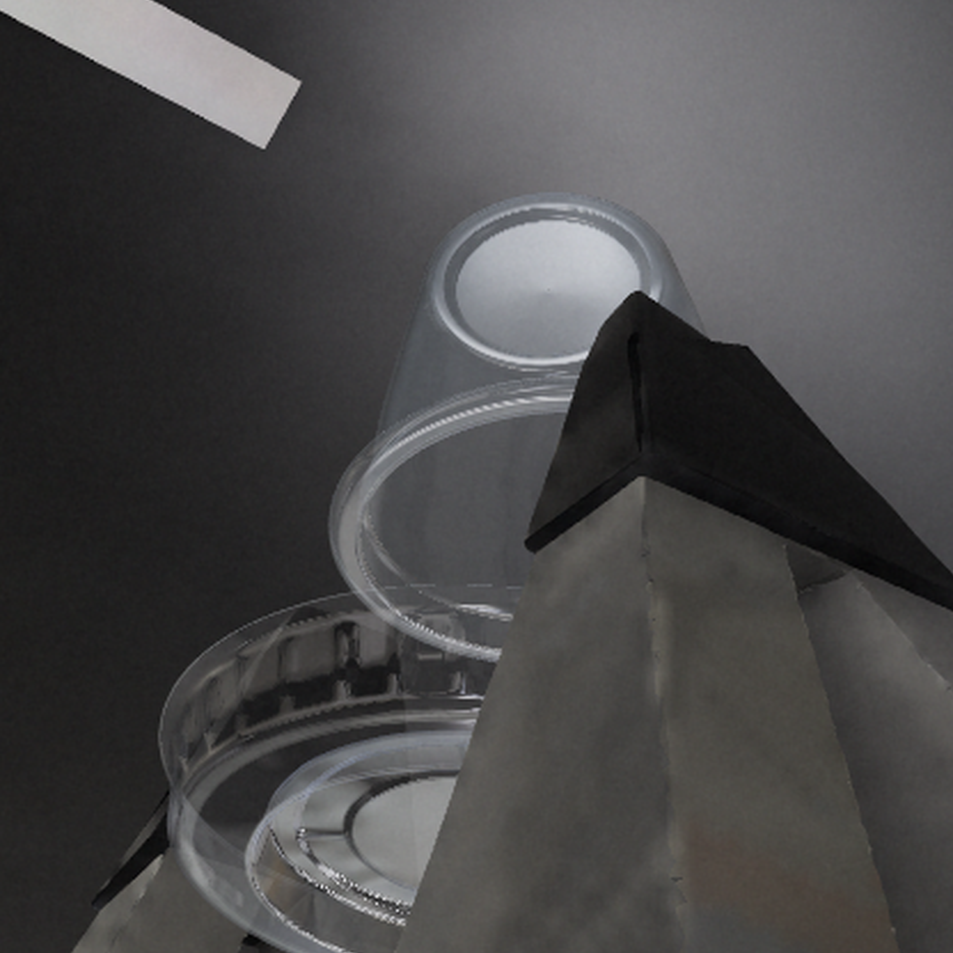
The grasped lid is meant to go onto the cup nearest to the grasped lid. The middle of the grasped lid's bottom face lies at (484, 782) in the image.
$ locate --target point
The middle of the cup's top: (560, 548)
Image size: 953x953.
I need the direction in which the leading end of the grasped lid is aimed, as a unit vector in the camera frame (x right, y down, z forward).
[0.10, -0.74, 0.66]
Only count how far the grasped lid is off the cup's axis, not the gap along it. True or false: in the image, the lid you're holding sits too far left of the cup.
True
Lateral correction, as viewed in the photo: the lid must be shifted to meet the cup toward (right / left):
Right
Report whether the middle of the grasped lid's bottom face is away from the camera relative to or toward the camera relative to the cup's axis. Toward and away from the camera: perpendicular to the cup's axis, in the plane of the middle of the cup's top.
toward
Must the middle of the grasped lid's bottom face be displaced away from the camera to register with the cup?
yes
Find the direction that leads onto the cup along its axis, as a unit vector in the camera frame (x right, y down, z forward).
[0.05, -0.77, 0.64]
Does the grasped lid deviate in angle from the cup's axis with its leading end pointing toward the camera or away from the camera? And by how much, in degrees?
2 degrees away
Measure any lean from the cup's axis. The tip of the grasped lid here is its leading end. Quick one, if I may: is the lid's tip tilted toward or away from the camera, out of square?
Away
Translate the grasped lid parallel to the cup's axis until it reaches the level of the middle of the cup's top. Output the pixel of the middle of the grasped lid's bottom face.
(481, 443)
